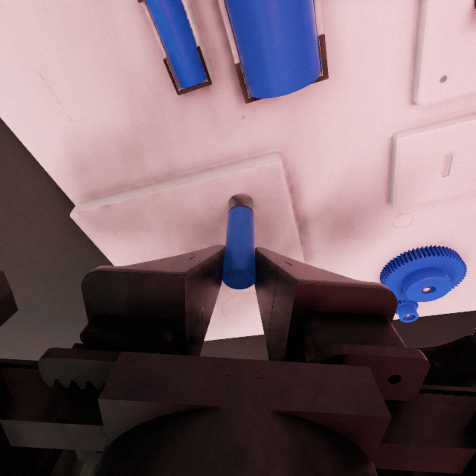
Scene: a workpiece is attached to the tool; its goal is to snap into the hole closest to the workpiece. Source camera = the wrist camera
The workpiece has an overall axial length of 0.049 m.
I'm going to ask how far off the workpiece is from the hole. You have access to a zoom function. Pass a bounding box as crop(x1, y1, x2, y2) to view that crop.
crop(140, 140, 310, 310)
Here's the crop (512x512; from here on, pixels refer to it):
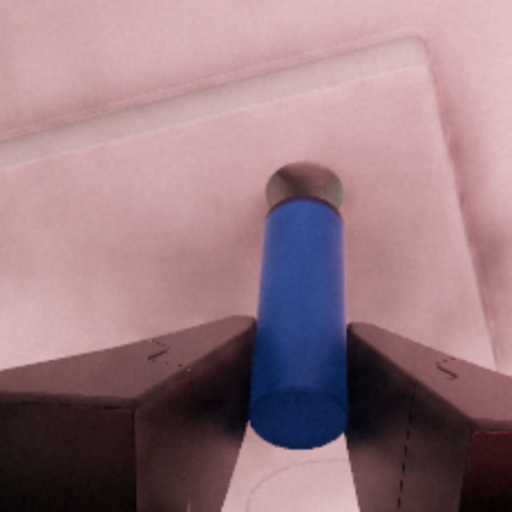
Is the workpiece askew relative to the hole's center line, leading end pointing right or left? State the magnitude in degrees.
left, 1.1°
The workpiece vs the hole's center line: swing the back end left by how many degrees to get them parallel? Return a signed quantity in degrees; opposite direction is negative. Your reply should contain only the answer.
1.1
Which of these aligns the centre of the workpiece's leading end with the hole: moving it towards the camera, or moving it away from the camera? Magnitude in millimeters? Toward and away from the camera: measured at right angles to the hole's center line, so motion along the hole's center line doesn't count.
away, 4.8 mm
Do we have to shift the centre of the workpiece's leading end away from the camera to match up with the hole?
yes
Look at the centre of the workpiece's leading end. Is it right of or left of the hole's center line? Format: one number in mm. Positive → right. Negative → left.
0.2
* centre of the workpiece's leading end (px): (303, 225)
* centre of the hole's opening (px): (304, 194)
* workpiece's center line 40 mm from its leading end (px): (300, 377)
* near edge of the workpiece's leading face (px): (305, 193)
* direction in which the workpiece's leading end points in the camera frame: [0.02, -0.69, 0.73]
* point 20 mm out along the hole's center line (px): (301, 255)
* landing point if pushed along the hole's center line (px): (306, 176)
